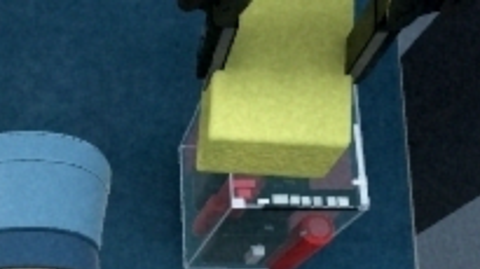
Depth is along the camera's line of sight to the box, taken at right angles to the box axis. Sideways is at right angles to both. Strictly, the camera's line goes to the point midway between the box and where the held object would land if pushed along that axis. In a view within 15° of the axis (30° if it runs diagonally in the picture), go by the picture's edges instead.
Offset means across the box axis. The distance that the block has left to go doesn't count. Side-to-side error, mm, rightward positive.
-24.6 mm
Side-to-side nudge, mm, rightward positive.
24.6 mm
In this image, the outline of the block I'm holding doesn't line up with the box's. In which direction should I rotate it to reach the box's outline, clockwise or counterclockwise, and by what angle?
Counterclockwise, 7°.
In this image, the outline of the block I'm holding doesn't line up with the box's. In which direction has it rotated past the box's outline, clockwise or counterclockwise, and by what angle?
Clockwise, 7°.
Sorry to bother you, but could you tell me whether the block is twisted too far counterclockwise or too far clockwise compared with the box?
Clockwise
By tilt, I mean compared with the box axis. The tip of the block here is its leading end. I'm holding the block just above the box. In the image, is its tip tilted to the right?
Yes
